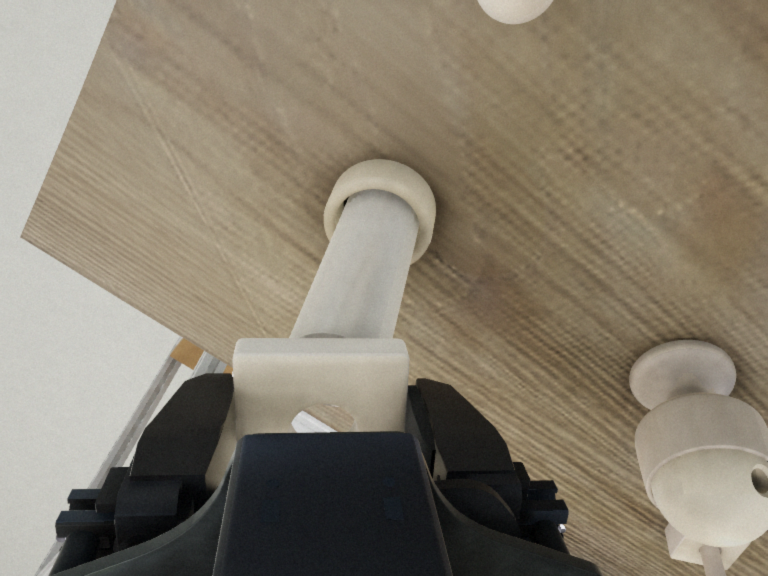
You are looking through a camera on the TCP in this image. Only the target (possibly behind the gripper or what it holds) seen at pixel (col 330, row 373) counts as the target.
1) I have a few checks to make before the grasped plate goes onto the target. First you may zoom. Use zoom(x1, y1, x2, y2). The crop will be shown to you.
zoom(190, 270, 470, 550)
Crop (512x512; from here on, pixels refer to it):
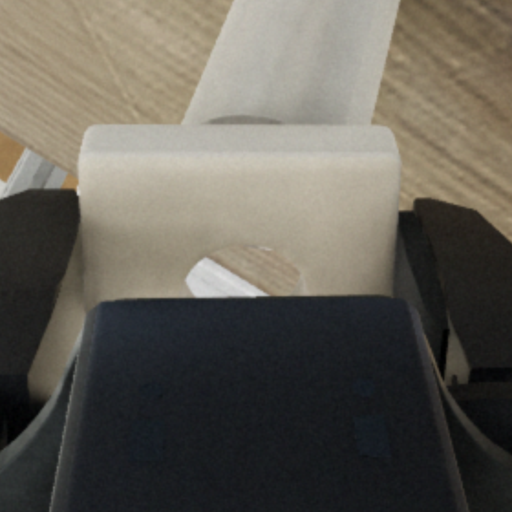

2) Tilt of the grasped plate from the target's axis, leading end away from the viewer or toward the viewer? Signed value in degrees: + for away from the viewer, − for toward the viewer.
19

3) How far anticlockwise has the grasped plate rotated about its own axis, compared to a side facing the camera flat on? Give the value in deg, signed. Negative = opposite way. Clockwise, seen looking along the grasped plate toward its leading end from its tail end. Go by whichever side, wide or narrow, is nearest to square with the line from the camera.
-2

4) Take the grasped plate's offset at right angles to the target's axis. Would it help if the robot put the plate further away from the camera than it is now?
No

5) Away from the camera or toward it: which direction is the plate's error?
Away from the camera.

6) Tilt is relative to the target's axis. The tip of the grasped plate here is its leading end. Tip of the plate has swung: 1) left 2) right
1

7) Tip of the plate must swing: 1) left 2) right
2

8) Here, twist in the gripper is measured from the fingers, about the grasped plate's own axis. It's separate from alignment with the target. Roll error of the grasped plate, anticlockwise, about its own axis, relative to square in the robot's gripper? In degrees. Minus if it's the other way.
1
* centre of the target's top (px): (257, 189)
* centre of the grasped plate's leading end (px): (240, 260)
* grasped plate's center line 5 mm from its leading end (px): (240, 279)
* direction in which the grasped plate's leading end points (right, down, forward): [-0.10, -0.37, 0.92]
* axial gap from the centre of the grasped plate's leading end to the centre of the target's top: 12.7 mm
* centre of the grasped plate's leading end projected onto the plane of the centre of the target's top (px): (258, 199)
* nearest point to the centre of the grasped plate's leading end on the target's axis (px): (238, 250)
